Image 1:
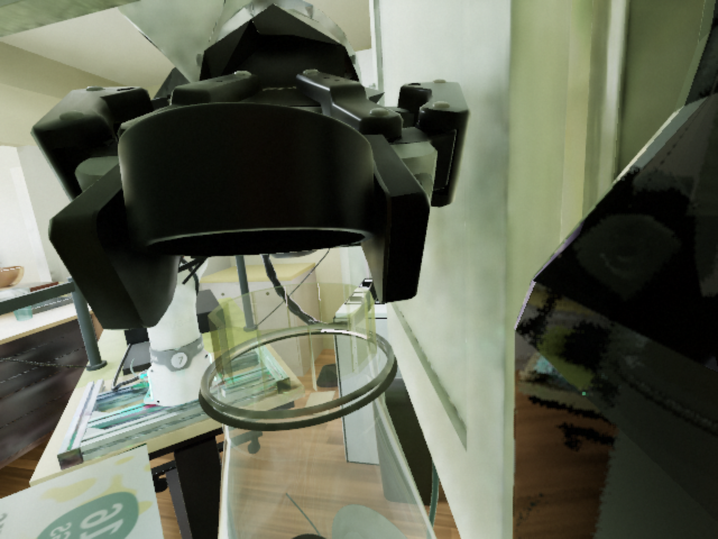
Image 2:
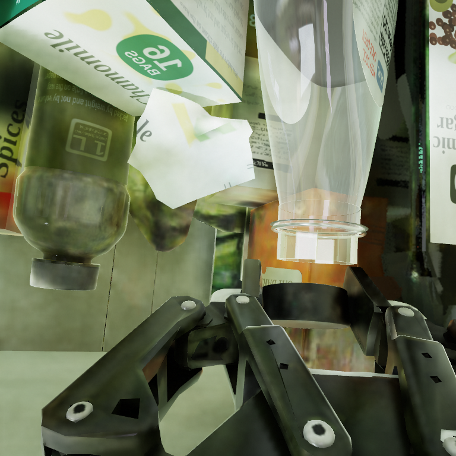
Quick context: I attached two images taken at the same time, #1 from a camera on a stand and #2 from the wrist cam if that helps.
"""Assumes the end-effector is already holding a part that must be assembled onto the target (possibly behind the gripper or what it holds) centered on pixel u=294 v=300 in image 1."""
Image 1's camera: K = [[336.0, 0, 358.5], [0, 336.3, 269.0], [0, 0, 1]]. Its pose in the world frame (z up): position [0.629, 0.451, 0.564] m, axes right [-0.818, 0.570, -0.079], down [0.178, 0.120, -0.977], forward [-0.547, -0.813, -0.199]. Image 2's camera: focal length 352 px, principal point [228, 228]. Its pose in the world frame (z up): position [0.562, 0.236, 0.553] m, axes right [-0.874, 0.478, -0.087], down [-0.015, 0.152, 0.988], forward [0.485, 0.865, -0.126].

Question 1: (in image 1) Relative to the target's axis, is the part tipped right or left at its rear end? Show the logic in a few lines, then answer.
Leading end at [264, 247]
10 mm back along its center line: [260, 189]
If it were straight, that would be at [256, 187]
The difference has a component of 3.7 px right
At about 6.13 px/mm, that's 3.7 / 6.13 = 0.6 mm
Its rear end leans asin(0.6 / 10) = 3° that way, so its leading end points left
=> right
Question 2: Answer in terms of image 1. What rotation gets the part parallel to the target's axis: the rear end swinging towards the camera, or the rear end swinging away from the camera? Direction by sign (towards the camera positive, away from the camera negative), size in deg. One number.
12
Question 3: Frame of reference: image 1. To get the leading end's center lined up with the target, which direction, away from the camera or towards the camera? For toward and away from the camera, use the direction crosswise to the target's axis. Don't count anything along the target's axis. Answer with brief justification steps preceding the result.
Image 1: leading end at [264, 247], target at [294, 300]
Image 2: leading end at [302, 290], target at [315, 261]
Let g be the gap along the axis, d the offset away from image 1's camera, and s the offset to the right in image 1
s ≈ -4.1 mm
In image 1 it looks 9.8 mm out along the axis: 0.96 g + 0.27 d + 0.01 s = 9.8
In image 2 it looks 13.2 mm out along the axis: 1.0 g - 0.05 d = 13.2
Solving: g = 12.8 mm, d = -8.9 mm
=> away
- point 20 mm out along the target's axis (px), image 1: [282, 203]
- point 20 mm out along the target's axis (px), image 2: [313, 309]
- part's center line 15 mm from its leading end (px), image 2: [303, 324]
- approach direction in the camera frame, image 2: [0.09, -0.99, 0.13]
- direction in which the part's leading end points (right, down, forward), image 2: [0.05, -0.94, 0.33]
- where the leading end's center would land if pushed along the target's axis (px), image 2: [304, 262]
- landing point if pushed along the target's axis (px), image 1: [274, 317]
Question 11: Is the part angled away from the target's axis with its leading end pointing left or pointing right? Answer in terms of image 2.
left
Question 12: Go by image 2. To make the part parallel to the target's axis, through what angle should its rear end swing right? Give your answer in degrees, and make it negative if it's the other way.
-4
